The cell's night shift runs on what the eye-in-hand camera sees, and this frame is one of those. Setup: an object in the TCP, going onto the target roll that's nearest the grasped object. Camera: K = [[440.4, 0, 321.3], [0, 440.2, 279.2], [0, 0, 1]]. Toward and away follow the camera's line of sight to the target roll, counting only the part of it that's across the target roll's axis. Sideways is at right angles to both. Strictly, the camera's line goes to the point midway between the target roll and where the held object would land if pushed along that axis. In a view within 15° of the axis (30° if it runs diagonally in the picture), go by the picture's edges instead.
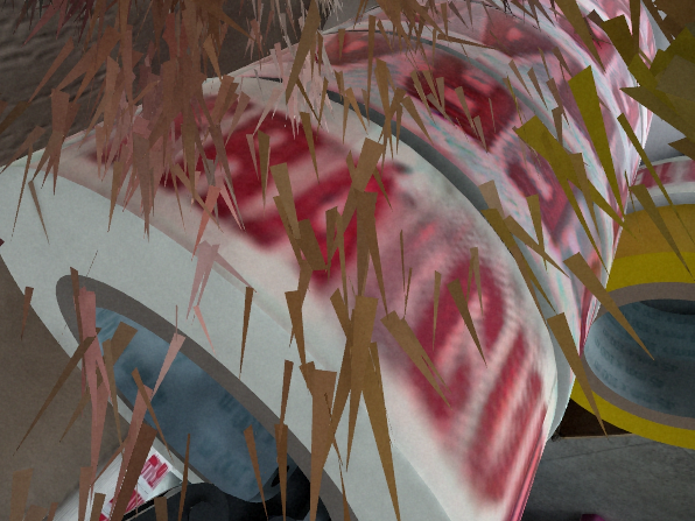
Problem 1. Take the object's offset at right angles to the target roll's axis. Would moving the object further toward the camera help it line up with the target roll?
No

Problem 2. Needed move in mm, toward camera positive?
-6 mm

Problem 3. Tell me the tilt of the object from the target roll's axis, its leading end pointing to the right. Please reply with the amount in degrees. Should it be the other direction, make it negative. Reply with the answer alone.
0

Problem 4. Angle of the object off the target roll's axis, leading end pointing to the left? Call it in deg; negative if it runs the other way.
0

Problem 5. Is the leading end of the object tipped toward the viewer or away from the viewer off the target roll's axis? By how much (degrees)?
1° toward

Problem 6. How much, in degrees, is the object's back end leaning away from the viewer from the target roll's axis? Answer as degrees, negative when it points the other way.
1

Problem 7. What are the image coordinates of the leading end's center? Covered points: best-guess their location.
[302, 320]

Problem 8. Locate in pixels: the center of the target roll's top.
[312, 317]

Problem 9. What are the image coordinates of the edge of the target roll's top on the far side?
[253, 381]

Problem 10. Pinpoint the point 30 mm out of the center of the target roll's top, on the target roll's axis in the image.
[252, 384]

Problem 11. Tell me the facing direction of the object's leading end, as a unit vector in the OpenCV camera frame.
[0.56, -0.59, 0.58]

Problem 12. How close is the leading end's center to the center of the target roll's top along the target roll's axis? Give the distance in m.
0.007 m

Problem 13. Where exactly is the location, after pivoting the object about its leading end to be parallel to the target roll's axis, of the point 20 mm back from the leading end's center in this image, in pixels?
[259, 366]

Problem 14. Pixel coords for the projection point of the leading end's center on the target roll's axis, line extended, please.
[299, 331]
